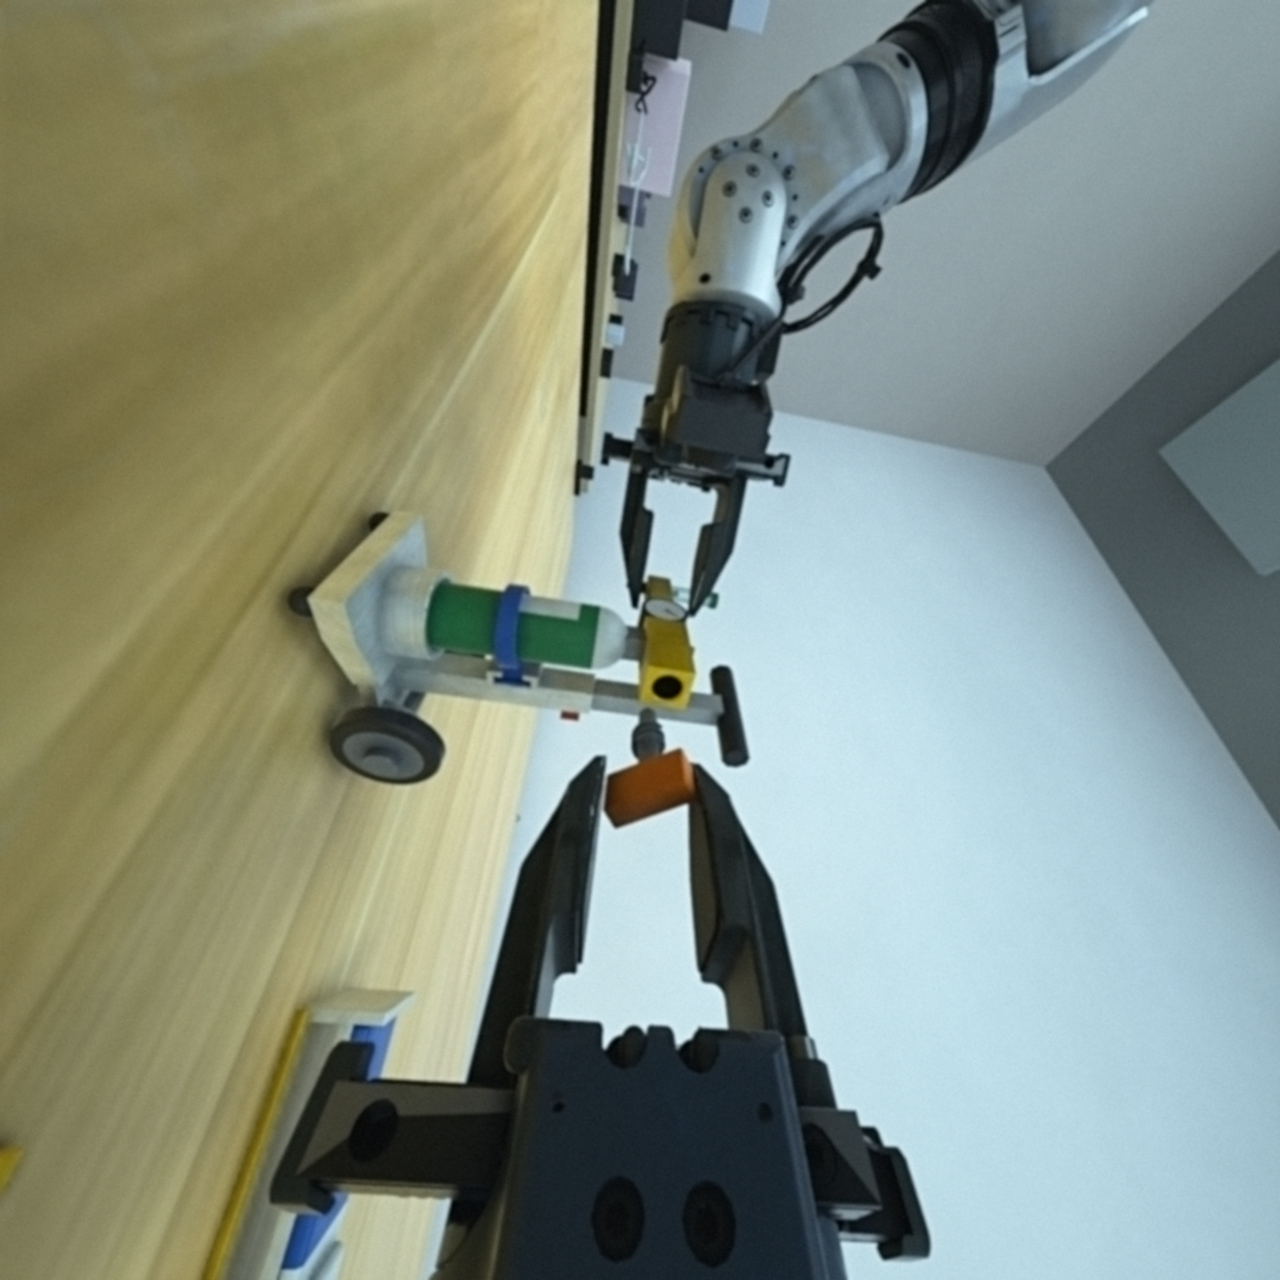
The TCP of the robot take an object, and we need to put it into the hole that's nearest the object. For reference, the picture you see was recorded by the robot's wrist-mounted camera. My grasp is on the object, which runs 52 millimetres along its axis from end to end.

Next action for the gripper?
Swing the object's rear end 9° farther from the camera, pivoting on its leading end. Move the object 0.0084 m right. Then guide it straight in.
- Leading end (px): (647,709)
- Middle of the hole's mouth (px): (667,688)
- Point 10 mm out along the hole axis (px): (668,703)
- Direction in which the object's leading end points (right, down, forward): [0.01, -0.38, 0.93]
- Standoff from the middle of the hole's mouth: 0.0135 m
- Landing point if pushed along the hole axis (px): (647,688)
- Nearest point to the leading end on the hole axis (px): (669,709)
